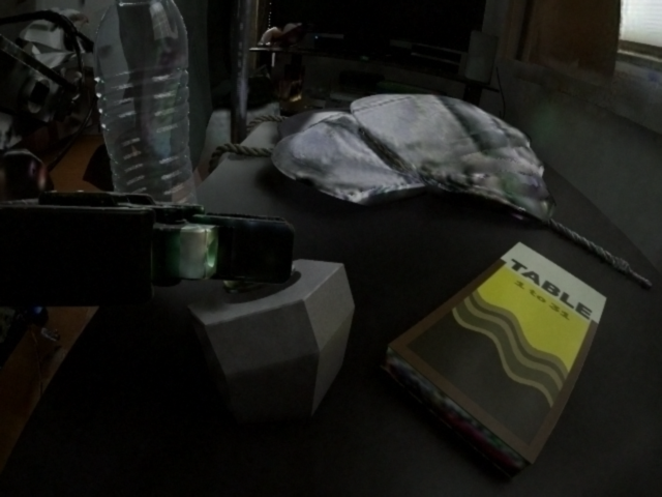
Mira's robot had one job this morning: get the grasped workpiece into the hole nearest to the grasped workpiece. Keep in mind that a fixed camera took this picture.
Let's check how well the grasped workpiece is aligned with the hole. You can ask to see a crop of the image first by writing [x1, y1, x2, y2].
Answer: [190, 200, 350, 360]
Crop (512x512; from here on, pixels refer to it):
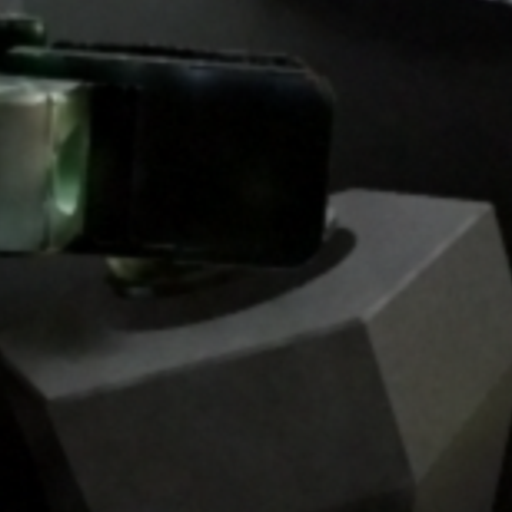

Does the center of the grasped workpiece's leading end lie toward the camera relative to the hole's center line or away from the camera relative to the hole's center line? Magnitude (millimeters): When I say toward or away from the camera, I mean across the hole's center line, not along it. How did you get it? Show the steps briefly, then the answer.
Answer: Leading end at (222,257), hole at (227,275)
Gap along the axis ≈ 1.8 mm
Pushed straight in, it lands at (226,269)
Its miss has a component of 5.5 px away from the camera
Scale that way ≈ 1.9 px/mm
Offset = 5.5 / 1.9 = 2.9 mm
Answer: 2.9 mm away

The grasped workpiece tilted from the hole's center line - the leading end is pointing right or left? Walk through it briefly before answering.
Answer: Leading end at (222,257)
10 mm back along its center line: (200,185)
If it were straight, that would be at (198,186)
The difference has a component of 2.1 px right
At about 7.62 px/mm, that's 2.1 / 7.62 = 0.3 mm
Its rear end leans asin(0.3 / 10) = 2° that way, so its leading end points left
Answer: Left

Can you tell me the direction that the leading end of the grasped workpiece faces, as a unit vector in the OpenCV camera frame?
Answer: [0.23, 0.95, 0.20]

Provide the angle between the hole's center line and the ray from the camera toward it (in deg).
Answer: 75

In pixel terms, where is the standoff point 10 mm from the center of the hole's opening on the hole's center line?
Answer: (203,203)

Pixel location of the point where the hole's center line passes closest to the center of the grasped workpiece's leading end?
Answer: (223,262)

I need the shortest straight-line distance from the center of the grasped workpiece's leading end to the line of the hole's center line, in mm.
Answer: 2.9
